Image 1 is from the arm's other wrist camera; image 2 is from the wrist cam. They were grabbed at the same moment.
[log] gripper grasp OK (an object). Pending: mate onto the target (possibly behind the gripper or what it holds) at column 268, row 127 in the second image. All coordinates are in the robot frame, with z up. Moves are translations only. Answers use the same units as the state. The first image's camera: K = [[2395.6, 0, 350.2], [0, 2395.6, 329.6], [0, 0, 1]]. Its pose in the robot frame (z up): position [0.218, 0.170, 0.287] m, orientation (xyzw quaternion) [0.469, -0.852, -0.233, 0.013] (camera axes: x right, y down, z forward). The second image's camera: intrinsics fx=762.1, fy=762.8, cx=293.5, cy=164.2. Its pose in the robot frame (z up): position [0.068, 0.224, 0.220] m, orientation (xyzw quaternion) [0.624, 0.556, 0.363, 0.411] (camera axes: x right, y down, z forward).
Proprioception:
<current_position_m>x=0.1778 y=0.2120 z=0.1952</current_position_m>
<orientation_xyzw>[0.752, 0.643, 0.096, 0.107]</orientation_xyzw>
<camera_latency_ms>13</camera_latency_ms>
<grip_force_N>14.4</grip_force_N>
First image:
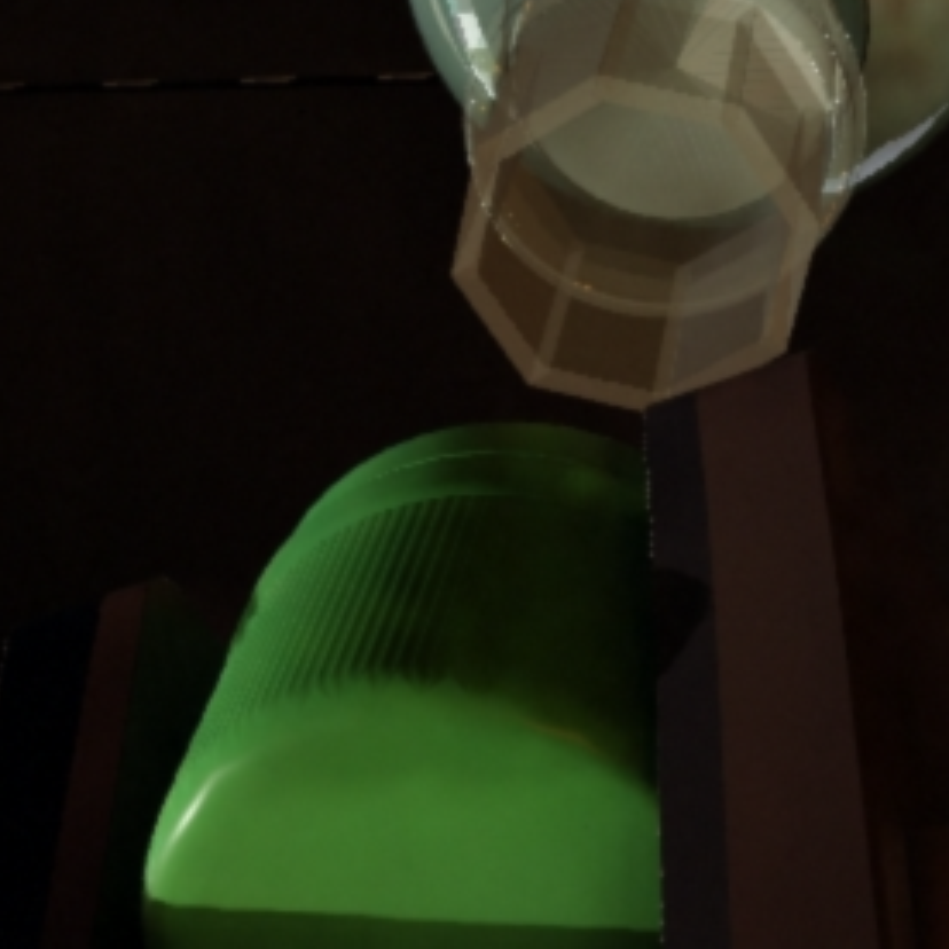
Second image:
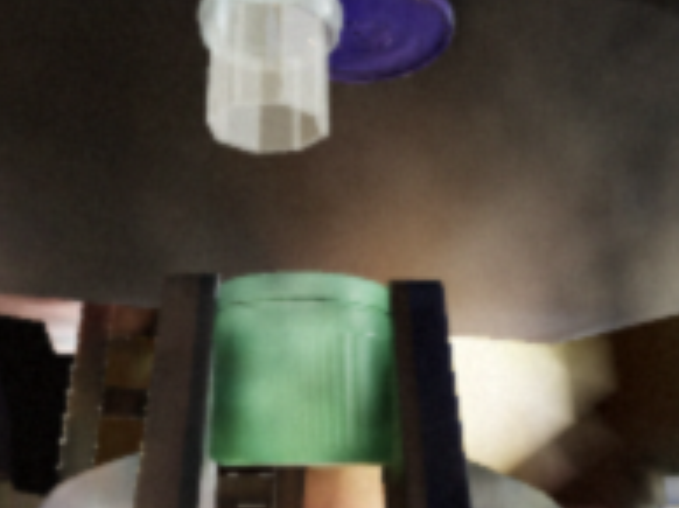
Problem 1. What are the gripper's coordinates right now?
x=0.1778 y=0.2120 z=0.1952
